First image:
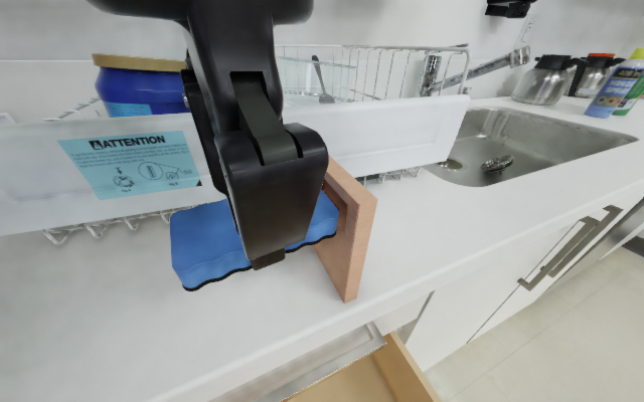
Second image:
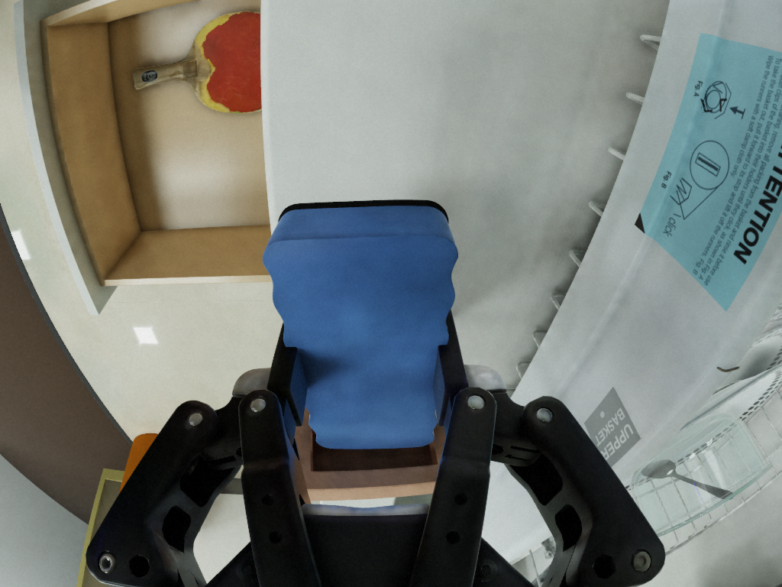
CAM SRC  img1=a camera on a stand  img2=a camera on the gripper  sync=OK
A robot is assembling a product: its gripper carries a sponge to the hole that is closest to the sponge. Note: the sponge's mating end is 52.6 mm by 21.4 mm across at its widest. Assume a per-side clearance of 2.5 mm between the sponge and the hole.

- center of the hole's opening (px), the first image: (328, 198)
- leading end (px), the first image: (324, 203)
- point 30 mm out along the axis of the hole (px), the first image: (292, 206)
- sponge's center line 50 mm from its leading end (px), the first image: (264, 222)
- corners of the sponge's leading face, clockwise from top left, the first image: (312, 178), (341, 211), (337, 231), (311, 197)
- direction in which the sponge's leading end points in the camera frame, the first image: [0.87, -0.27, 0.40]
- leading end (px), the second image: (376, 429)
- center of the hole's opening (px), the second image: (372, 444)
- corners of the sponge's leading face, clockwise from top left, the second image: (328, 411), (423, 409), (427, 447), (325, 449)
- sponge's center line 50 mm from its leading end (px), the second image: (370, 358)
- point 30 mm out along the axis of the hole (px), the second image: (374, 408)
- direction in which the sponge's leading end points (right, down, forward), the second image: [0.01, 0.79, 0.61]
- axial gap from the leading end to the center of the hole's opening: 2.2 mm
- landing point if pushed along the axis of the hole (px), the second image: (376, 431)
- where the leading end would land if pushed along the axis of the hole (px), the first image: (326, 203)
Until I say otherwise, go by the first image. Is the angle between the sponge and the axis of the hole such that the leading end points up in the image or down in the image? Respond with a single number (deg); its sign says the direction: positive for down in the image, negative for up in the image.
-3
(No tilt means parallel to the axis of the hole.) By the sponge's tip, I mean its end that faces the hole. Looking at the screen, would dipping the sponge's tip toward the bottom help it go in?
Yes
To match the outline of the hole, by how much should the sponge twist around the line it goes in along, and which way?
Anticlockwise, 5°.
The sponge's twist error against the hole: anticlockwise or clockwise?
The twist error is clockwise.
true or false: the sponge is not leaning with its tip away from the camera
false
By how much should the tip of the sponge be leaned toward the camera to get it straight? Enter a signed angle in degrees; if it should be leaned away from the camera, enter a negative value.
3°
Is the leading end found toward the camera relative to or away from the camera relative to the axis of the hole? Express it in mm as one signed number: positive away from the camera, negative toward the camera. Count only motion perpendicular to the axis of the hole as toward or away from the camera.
+5.9
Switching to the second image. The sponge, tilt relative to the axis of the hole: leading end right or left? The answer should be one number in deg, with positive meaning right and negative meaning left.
+4
